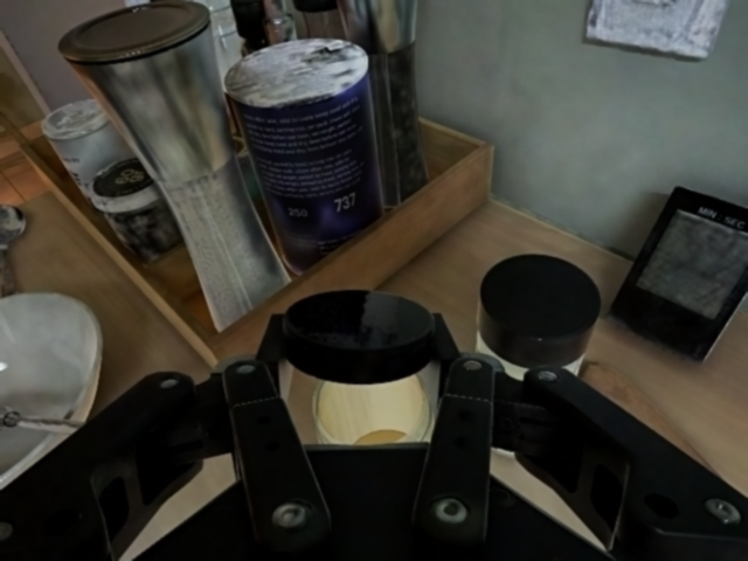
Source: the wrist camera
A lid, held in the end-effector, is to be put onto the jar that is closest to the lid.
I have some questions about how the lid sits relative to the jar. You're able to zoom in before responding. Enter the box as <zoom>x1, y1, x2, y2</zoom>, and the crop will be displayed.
<zoom>200, 200, 520, 520</zoom>
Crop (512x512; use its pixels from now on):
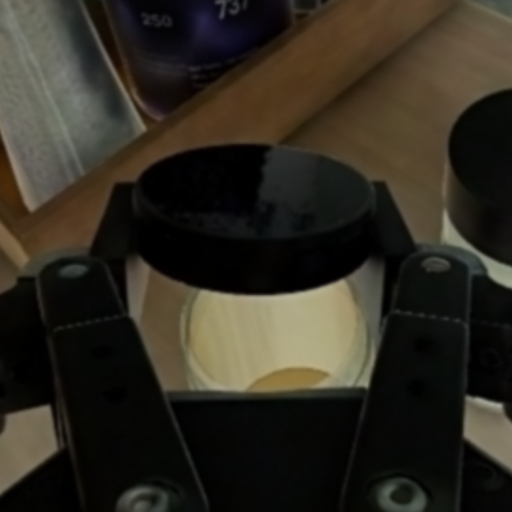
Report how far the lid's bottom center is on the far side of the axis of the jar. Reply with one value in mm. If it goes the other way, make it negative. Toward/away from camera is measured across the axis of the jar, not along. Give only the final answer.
0
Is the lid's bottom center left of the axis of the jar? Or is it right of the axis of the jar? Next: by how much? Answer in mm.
0 mm
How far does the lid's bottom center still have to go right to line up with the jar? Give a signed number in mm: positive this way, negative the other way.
0
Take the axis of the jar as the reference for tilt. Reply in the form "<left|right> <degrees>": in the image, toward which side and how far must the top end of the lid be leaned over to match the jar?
left 13
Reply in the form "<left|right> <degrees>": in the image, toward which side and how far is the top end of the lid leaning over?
right 13
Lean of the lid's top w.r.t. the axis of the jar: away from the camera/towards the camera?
Away
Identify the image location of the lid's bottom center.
(253, 233)
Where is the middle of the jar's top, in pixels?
(271, 315)
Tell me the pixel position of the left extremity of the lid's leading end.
(132, 236)
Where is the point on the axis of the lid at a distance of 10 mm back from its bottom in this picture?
(255, 189)
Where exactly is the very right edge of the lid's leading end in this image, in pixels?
(369, 230)
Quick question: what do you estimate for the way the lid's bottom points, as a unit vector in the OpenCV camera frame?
[-0.04, 0.94, 0.33]
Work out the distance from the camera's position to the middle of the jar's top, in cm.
19.3 cm
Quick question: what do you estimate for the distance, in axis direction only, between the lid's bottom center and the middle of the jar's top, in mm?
33 mm
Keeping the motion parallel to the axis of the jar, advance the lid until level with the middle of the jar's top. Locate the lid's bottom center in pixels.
(271, 314)
